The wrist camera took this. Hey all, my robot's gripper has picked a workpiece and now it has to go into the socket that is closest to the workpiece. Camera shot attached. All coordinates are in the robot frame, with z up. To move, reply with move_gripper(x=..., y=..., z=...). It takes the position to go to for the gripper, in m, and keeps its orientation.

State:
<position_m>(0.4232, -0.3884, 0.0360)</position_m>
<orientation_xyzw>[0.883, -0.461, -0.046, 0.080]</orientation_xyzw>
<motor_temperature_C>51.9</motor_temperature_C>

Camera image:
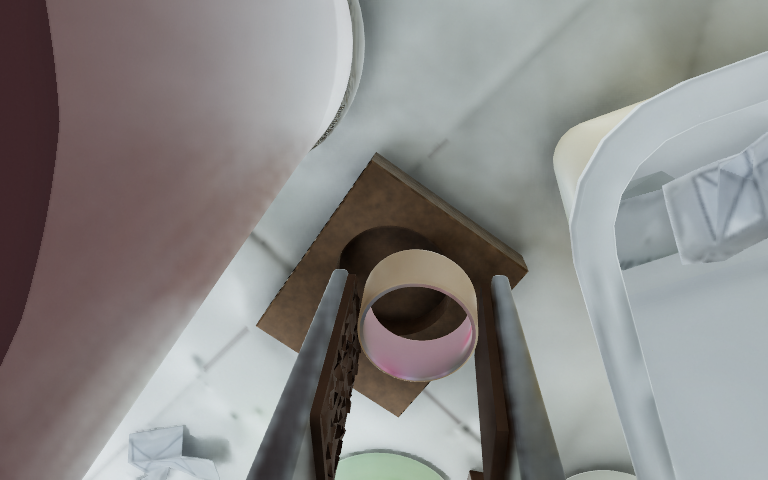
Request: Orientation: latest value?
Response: [0.883, -0.461, -0.046, 0.080]

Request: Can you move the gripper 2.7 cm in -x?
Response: move_gripper(x=0.3962, y=-0.3884, z=0.0360)
